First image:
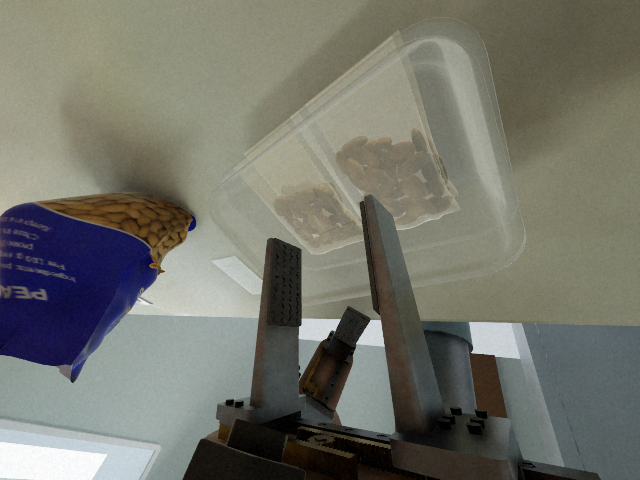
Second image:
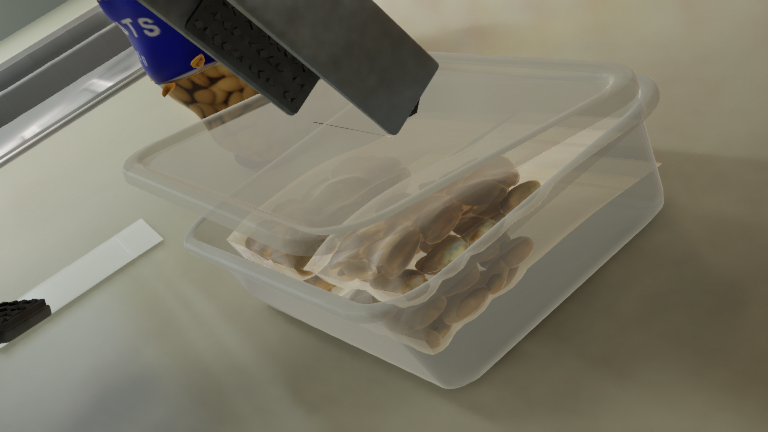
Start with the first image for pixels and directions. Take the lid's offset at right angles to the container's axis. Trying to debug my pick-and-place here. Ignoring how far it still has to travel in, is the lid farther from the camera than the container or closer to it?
Farther
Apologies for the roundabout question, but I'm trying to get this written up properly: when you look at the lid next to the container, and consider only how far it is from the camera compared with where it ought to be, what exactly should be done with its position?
Move it closer to the camera
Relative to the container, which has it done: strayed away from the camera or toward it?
away
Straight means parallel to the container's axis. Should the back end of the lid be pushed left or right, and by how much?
Right, 4.6°
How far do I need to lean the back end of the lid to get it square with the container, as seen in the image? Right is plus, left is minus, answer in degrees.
4.6°
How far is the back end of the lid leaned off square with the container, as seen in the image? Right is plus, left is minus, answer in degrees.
-4.6°
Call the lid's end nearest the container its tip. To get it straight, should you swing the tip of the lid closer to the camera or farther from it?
closer
